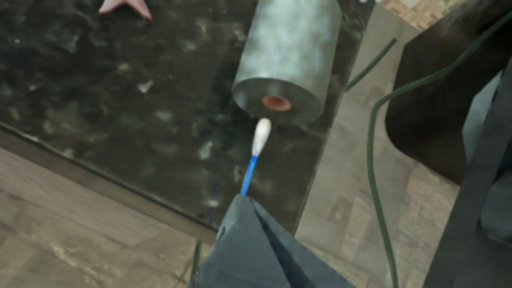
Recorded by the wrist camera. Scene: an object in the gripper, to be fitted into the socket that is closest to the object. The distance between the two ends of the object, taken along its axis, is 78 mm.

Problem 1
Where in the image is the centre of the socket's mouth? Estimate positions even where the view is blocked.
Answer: [276, 103]
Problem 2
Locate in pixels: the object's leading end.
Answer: [266, 119]
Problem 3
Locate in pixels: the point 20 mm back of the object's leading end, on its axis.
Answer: [252, 164]
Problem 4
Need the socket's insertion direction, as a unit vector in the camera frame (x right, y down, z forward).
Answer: [0.24, -0.90, 0.37]
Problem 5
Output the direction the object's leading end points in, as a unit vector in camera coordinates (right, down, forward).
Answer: [0.29, -0.93, 0.22]
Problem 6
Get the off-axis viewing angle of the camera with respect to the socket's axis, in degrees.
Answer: 62°
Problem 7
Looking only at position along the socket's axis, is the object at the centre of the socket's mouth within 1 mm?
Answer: No
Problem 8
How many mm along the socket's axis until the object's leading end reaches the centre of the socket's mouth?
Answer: 6 mm
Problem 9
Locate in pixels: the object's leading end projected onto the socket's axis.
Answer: [273, 116]
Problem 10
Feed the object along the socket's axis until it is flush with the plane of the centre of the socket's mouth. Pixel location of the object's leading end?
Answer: [269, 106]
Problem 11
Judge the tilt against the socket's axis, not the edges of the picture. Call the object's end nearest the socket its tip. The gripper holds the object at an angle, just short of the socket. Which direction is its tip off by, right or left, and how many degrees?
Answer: Right, 3 degrees
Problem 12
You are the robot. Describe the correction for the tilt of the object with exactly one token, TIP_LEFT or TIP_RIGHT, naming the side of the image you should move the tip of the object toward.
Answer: TIP_LEFT
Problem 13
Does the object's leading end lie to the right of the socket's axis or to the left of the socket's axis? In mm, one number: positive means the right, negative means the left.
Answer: -2
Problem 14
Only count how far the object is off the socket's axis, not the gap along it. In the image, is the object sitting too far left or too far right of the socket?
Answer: Left
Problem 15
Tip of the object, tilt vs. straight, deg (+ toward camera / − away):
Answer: 9°
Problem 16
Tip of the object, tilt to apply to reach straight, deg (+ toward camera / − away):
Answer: -9°
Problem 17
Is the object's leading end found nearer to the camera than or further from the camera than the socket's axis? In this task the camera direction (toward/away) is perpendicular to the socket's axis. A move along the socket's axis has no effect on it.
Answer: Further
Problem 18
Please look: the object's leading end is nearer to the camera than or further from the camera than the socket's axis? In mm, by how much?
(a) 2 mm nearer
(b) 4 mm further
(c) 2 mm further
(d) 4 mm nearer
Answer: b
